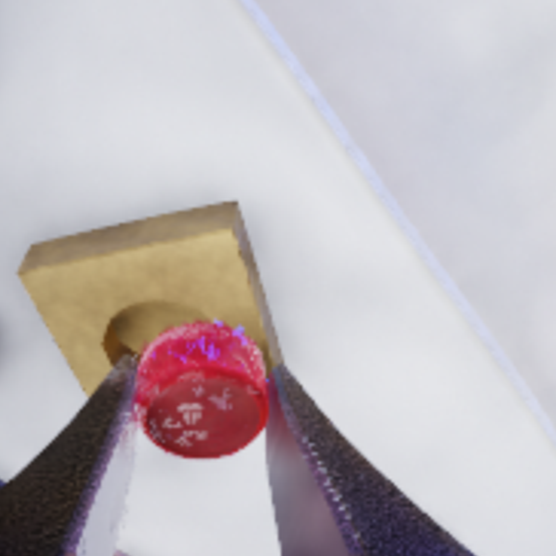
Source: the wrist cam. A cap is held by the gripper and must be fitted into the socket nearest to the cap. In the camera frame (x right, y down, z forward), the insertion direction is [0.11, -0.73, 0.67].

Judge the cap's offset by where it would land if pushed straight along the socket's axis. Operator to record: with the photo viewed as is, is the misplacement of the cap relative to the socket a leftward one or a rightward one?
Rightward
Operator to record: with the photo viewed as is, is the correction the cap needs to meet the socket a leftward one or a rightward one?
Leftward
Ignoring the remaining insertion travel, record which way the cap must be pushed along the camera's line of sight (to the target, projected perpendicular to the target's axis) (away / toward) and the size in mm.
Away, 13 mm
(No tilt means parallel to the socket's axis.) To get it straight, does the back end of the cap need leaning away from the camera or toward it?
Away from the camera
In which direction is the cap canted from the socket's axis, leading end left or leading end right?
left
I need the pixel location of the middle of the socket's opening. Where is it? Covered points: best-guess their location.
[163, 348]
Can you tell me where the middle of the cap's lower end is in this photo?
[199, 366]
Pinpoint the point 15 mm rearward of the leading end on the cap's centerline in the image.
[200, 407]
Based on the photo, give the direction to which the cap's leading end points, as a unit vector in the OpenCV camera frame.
[-0.02, -0.69, 0.72]
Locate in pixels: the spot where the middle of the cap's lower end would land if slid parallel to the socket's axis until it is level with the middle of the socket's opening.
[206, 321]
